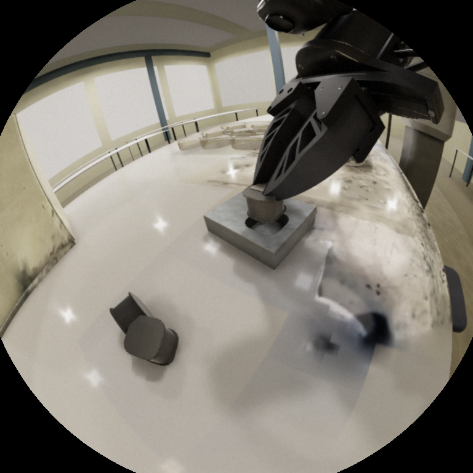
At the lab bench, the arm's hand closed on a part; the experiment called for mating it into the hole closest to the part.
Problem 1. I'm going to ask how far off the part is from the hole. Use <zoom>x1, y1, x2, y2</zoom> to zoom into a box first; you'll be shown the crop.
<zoom>220, 170, 320, 270</zoom>
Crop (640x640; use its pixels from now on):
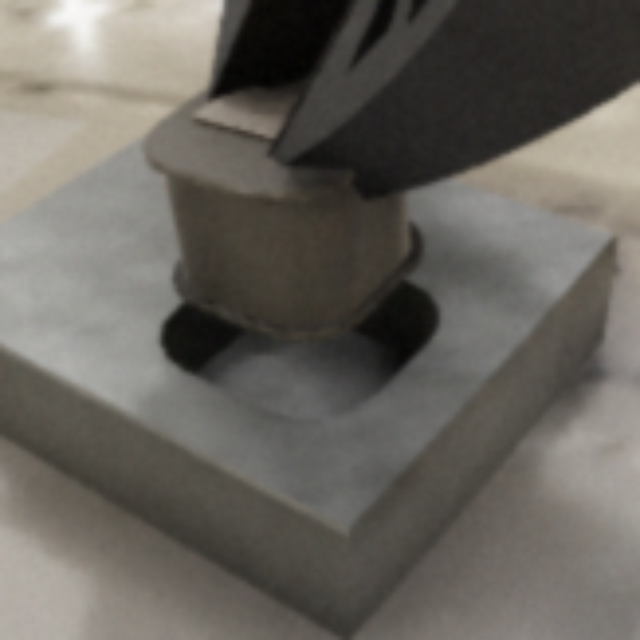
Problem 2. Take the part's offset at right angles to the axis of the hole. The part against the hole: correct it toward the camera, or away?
away
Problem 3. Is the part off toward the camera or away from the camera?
toward the camera
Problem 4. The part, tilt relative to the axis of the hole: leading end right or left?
Right
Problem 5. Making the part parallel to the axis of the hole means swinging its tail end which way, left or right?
Right
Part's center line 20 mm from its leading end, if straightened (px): (289, 117)
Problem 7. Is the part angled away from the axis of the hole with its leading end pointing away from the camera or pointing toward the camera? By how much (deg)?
Away, 2°
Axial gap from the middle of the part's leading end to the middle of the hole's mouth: 10 mm
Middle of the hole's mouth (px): (300, 323)
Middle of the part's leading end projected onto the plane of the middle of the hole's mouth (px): (302, 330)
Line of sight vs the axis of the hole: 53°
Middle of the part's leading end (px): (299, 263)
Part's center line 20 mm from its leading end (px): (277, 120)
